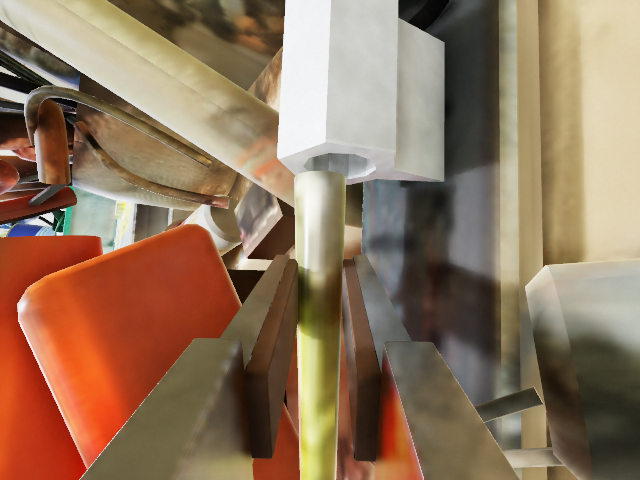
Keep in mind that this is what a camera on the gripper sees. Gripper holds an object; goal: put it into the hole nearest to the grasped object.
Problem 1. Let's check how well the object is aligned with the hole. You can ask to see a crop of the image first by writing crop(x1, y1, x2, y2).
crop(160, 110, 440, 390)
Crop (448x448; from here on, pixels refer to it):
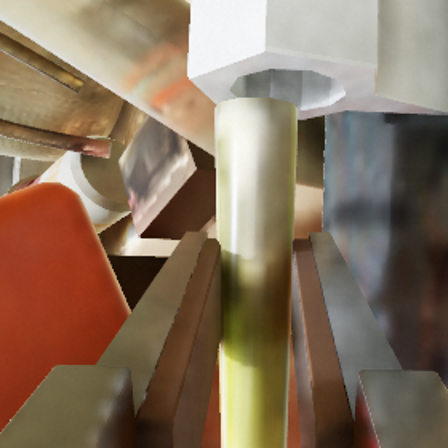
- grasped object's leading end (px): (256, 108)
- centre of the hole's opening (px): (287, 92)
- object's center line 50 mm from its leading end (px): (254, 401)
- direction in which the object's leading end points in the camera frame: [0.01, -1.00, 0.03]
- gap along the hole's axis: 2.2 mm
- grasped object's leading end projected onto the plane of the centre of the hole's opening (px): (256, 96)
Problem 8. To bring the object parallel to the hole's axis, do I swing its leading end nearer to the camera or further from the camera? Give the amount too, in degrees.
further, 4 deg
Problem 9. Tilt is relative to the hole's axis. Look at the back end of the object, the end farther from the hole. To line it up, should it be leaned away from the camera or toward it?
Toward it
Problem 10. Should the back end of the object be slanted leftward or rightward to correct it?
It should be slanted leftward.
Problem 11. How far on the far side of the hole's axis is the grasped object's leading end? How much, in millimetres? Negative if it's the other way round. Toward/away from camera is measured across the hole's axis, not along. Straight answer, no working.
2.6
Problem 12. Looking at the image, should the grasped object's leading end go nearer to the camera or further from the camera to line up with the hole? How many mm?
nearer, 2.6 mm
